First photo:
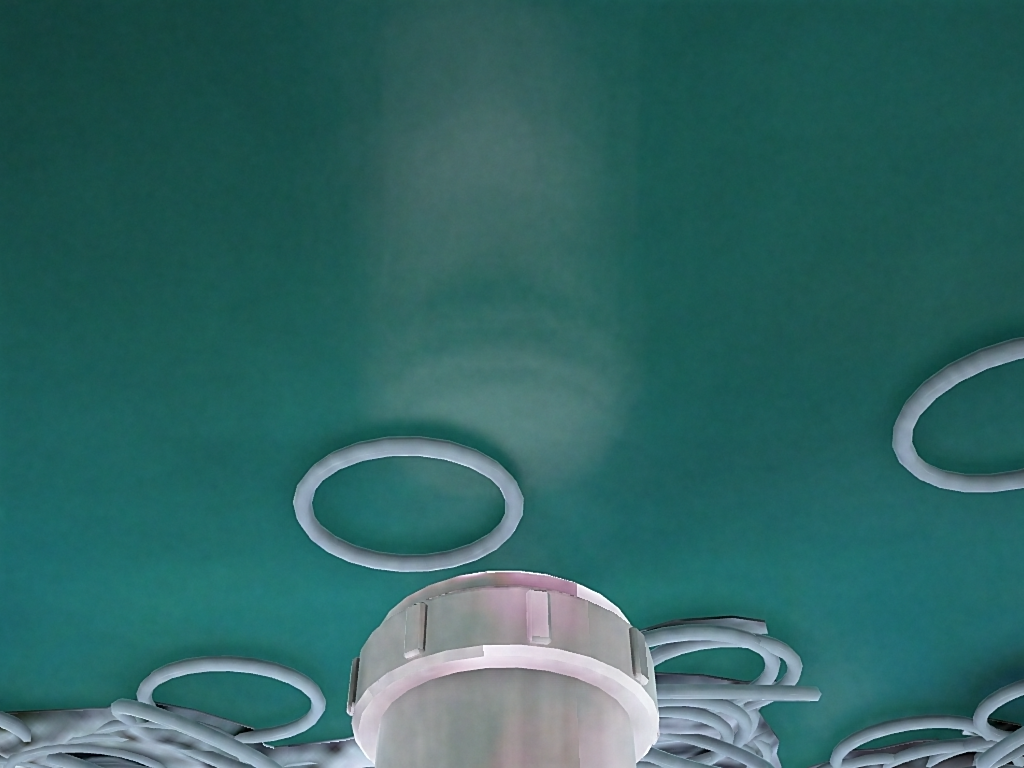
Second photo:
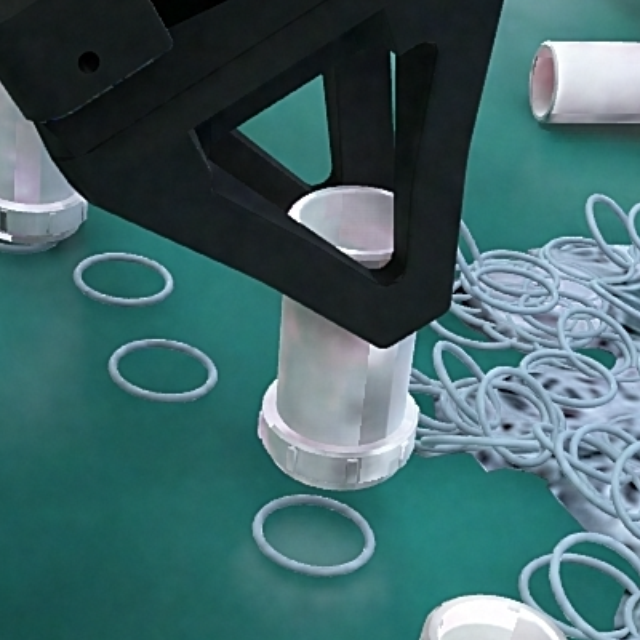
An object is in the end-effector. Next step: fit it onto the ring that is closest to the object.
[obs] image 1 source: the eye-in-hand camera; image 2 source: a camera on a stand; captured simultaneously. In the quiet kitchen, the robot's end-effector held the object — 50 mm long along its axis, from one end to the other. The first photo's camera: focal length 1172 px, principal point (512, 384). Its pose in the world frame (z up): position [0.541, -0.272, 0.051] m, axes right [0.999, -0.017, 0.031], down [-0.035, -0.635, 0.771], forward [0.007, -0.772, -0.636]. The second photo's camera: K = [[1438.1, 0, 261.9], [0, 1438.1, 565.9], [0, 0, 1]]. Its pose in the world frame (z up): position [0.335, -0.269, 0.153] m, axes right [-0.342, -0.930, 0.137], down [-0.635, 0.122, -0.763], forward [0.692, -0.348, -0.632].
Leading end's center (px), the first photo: (505, 643)
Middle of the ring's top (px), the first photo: (408, 515)
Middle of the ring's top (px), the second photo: (314, 531)
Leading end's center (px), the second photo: (336, 449)
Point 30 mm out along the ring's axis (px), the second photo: (341, 403)
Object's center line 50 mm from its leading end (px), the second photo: (359, 221)
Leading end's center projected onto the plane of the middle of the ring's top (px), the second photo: (325, 497)
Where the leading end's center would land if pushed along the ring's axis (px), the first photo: (502, 543)
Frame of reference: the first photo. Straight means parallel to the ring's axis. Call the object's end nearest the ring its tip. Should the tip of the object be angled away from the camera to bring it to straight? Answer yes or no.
no
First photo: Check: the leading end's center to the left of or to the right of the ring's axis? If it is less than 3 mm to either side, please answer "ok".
Right
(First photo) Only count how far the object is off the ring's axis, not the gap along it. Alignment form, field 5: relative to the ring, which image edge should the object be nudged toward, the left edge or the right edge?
Left edge
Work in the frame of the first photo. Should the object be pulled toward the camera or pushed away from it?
pulled
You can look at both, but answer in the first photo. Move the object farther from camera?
No
